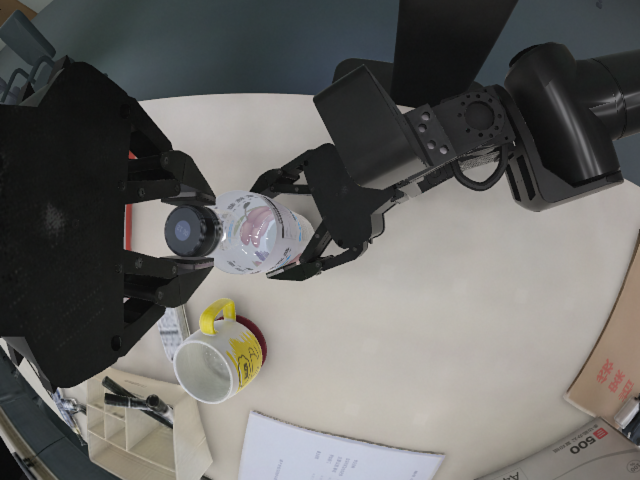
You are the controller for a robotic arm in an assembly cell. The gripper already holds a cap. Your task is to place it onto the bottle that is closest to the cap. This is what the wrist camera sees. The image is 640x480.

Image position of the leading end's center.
(201, 231)
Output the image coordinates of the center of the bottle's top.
(209, 227)
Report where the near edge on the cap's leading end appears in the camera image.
(223, 234)
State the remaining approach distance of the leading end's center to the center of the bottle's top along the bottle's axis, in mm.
2 mm
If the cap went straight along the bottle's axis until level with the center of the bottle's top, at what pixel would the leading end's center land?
(203, 231)
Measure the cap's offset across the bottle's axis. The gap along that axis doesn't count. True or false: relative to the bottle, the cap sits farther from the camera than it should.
True
